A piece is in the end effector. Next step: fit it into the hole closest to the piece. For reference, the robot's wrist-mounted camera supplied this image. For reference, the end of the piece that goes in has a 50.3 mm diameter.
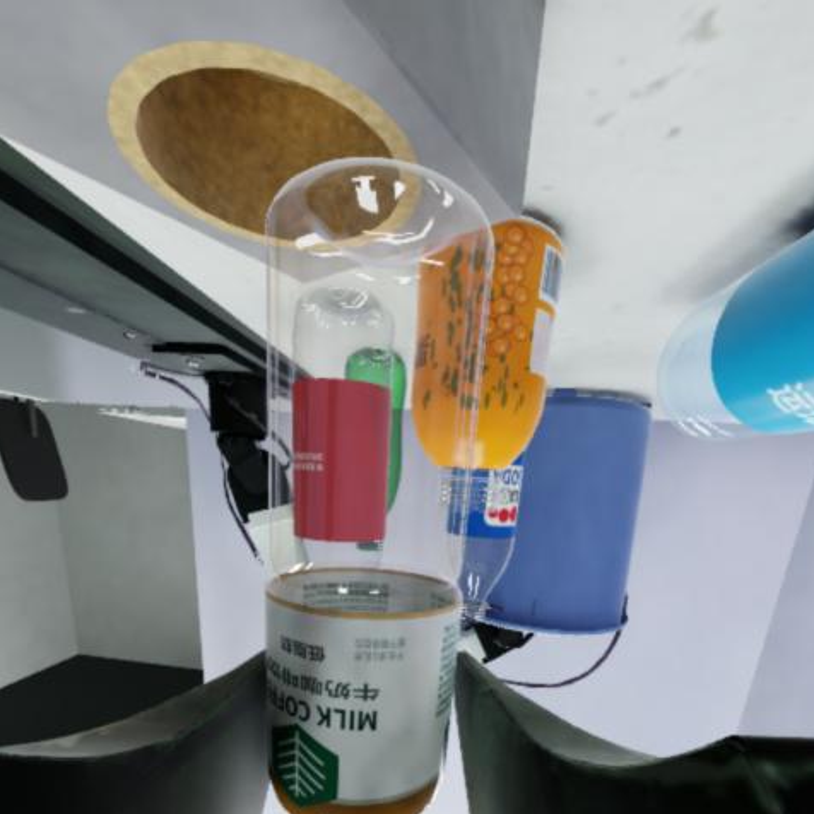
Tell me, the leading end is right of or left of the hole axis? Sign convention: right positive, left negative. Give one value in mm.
23
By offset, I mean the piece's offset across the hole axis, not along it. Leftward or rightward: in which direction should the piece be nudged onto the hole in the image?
Leftward
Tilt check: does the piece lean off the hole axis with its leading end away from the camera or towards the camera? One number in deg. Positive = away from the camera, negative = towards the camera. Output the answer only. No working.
1
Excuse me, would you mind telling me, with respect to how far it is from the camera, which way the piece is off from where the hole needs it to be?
Too near the camera
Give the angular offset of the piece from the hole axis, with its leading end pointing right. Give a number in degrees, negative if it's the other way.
1
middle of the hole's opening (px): (278, 178)
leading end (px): (382, 221)
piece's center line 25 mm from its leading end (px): (377, 345)
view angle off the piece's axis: 64°
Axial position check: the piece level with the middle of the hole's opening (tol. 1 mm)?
no
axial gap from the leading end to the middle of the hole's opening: 8 mm
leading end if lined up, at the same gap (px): (278, 220)
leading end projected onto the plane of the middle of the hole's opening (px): (384, 177)
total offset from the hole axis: 24 mm
